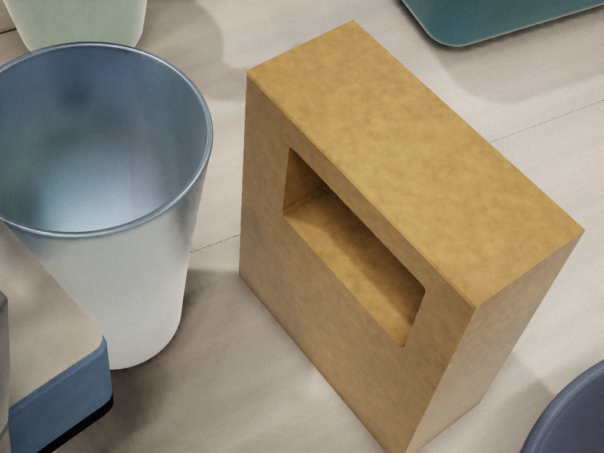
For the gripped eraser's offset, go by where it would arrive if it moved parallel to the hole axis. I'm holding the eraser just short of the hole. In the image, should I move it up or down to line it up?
down
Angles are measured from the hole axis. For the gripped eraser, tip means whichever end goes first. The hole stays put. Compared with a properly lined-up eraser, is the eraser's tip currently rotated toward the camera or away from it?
The tip is rotated 6° away from the camera.
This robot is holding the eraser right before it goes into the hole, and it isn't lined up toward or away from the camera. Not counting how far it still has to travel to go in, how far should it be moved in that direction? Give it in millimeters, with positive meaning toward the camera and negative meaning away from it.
+3 mm
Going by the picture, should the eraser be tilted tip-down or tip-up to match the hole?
tip-down
